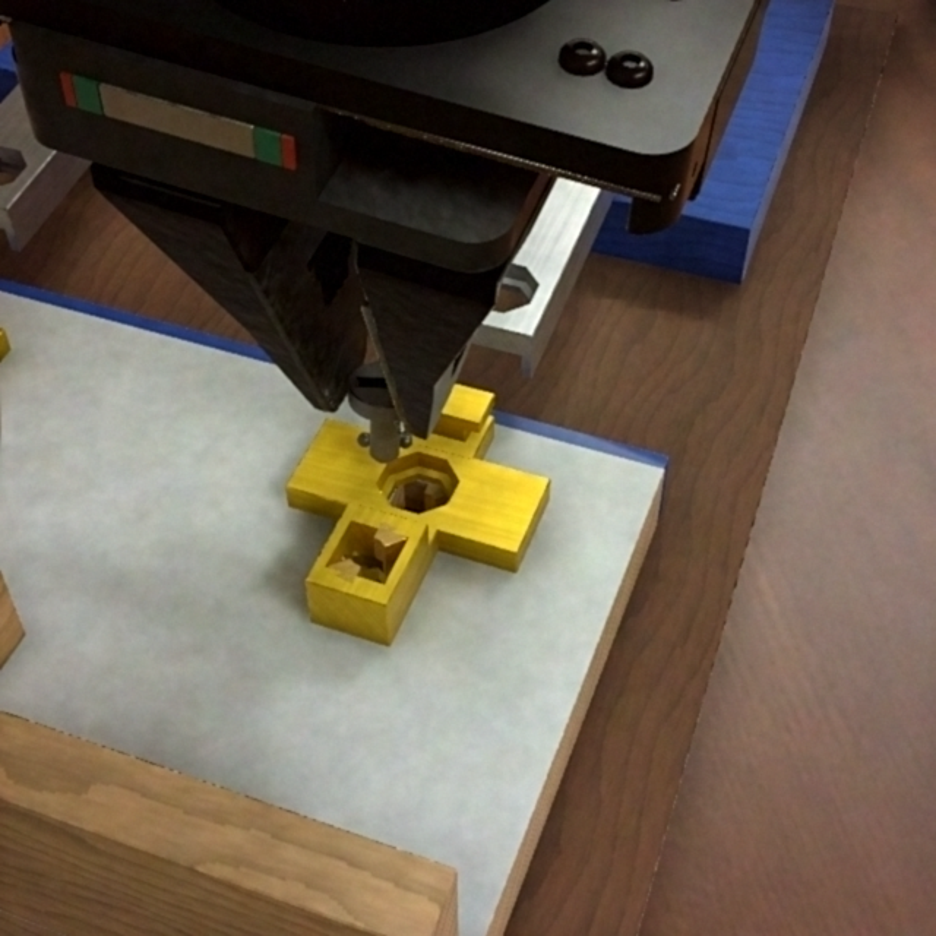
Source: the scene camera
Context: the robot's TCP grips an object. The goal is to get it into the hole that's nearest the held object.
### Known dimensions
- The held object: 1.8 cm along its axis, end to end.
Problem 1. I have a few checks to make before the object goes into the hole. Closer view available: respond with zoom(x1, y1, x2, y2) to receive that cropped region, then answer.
zoom(280, 330, 520, 570)
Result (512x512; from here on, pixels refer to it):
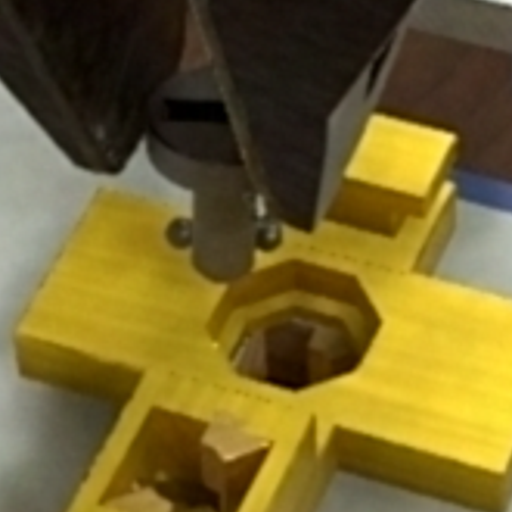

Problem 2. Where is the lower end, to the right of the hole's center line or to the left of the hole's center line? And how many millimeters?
left, 6.2 mm

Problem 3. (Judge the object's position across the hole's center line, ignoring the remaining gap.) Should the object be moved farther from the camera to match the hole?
No

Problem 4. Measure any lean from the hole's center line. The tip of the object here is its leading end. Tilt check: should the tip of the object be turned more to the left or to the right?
right

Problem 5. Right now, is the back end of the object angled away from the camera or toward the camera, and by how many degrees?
Away from the camera, 7 degrees

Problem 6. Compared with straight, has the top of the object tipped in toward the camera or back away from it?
It has tipped 7 degrees back away from the camera.
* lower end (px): (222, 272)
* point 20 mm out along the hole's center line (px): (287, 171)
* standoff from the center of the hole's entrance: 3.5 mm
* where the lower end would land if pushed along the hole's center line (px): (224, 297)
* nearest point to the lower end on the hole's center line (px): (292, 299)
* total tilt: 9°
